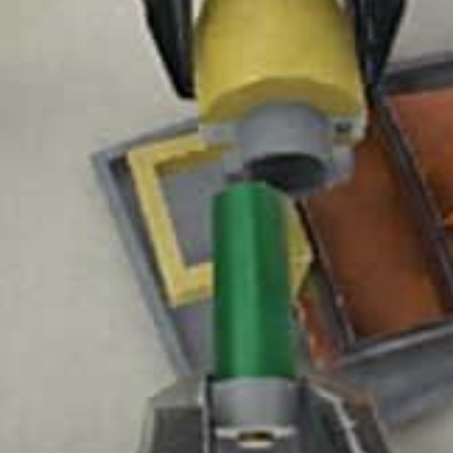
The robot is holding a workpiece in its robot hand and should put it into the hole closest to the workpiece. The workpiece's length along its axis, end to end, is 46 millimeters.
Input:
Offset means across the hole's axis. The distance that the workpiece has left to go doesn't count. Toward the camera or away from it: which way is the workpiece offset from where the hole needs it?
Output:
Toward

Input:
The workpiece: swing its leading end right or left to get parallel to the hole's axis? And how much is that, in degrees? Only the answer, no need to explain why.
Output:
1° left

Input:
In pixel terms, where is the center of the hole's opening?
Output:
(287, 177)

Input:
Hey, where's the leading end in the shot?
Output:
(248, 199)

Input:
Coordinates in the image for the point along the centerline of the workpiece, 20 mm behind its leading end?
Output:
(251, 298)

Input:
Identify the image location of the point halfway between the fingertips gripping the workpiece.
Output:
(253, 389)

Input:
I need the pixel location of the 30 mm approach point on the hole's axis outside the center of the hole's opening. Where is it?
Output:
(298, 319)

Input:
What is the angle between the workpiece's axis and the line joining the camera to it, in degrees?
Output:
61

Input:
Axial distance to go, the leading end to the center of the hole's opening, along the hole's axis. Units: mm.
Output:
6.5 mm

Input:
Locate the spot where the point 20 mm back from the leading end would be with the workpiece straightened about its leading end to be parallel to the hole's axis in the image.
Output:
(254, 297)

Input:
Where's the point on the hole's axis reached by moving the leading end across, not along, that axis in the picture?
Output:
(289, 205)

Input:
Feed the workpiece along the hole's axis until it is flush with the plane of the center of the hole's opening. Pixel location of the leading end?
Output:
(246, 171)
